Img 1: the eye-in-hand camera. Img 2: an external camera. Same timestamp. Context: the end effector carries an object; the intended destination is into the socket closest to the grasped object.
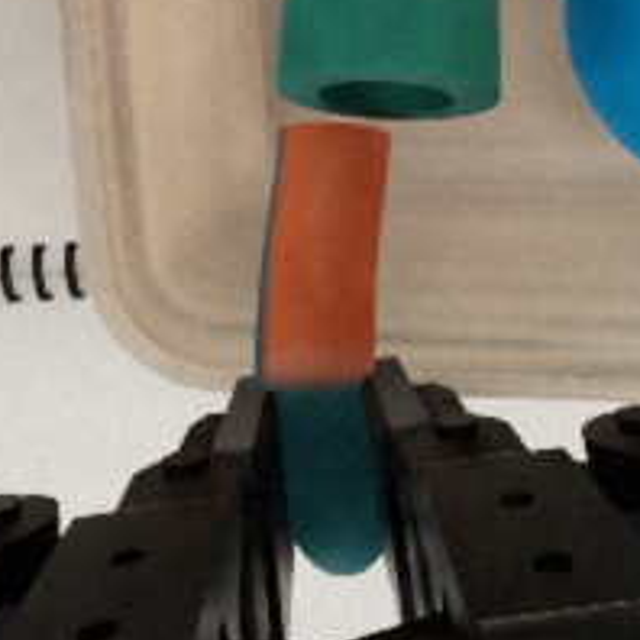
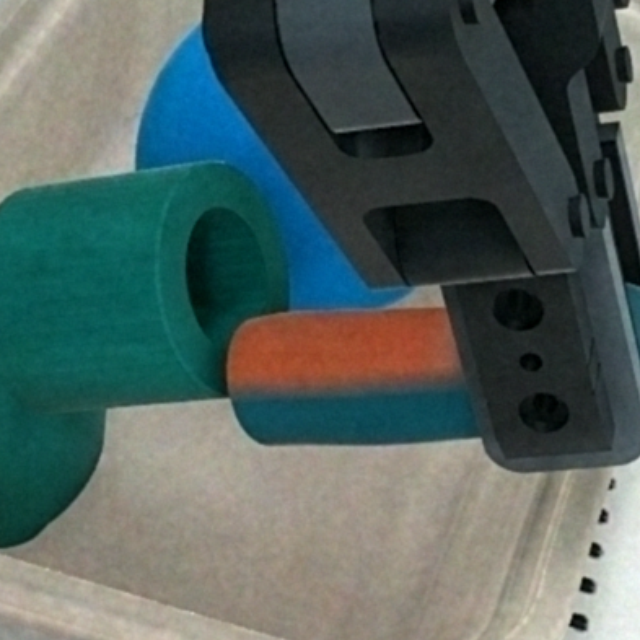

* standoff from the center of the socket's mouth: 3.3 mm
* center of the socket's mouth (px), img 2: (227, 278)
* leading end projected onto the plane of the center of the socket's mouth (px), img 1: (336, 111)
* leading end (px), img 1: (334, 131)
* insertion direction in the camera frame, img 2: [-0.87, 0.13, 0.47]
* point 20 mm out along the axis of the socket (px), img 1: (381, 235)
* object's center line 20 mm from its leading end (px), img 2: (383, 370)

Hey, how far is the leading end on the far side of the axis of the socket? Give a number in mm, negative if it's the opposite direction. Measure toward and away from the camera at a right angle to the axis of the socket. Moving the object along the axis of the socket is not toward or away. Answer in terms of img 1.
12.9

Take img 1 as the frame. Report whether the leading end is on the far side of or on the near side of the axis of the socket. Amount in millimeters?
12.9 mm to the far side

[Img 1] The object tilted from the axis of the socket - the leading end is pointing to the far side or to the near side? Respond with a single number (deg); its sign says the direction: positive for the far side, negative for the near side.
-1
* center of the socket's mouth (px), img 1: (386, 98)
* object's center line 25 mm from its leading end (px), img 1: (327, 291)
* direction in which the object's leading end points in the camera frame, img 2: [-0.89, 0.12, 0.45]
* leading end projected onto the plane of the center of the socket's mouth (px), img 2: (241, 381)
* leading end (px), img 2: (261, 380)
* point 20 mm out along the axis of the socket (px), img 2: (346, 264)

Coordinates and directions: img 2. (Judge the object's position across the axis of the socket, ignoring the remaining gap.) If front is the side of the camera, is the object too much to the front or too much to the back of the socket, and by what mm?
Too much to the back, 1.2 mm.

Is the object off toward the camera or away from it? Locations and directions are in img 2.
away
